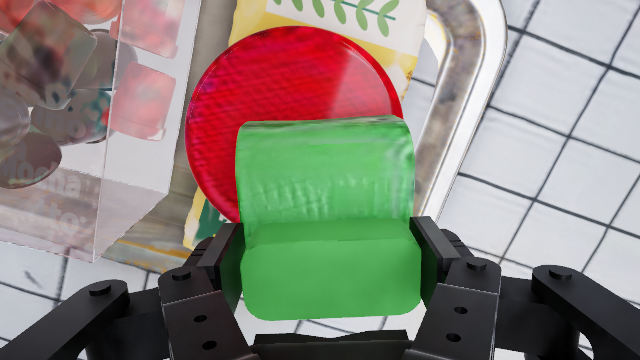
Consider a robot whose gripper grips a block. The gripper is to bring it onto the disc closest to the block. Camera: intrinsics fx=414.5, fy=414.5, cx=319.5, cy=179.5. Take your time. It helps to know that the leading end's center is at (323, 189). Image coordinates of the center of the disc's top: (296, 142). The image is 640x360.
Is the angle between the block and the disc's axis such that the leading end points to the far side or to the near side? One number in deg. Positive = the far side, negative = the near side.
2.1
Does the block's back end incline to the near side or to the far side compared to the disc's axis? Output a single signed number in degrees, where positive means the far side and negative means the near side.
-2.1
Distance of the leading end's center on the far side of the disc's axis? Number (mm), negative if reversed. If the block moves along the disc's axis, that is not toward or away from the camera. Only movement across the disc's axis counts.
19.0
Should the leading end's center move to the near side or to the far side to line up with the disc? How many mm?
Near side, 19.0 mm
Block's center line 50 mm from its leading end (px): (325, 231)
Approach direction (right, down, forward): [0.00, -0.29, 0.96]
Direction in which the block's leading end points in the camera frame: [-0.01, -0.26, 0.97]
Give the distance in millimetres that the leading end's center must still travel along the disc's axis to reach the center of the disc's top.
Can't tell exactly from nearly end-on: about 0 to 18 mm. A side view would settle it.
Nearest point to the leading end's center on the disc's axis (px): (295, 144)
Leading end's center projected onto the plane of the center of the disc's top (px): (323, 187)
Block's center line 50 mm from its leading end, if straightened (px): (323, 236)
